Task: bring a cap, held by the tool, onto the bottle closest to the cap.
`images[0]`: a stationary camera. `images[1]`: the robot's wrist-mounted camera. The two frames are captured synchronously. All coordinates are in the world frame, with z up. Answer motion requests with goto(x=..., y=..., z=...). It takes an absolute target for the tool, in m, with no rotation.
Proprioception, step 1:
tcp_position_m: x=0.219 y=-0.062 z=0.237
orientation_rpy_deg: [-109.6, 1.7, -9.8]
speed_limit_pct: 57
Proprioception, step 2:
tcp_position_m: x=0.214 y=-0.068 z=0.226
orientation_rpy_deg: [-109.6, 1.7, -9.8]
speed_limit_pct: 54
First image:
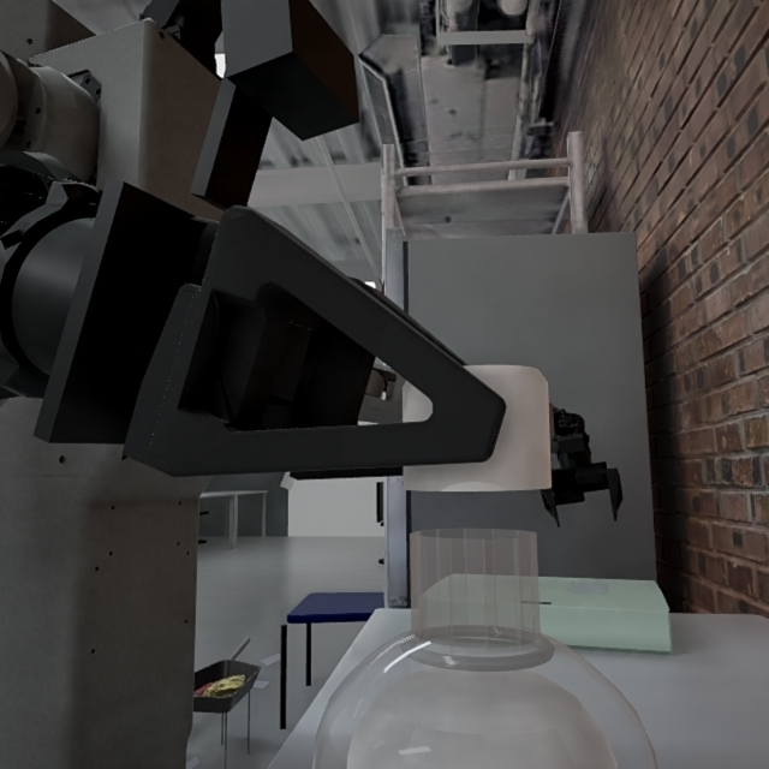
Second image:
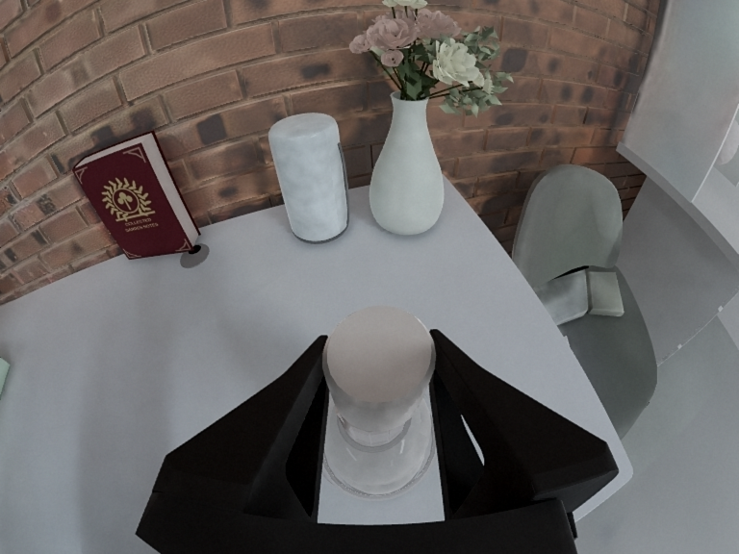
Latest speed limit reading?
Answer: 54%
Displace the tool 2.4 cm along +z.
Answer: goto(x=0.214, y=-0.068, z=0.250)
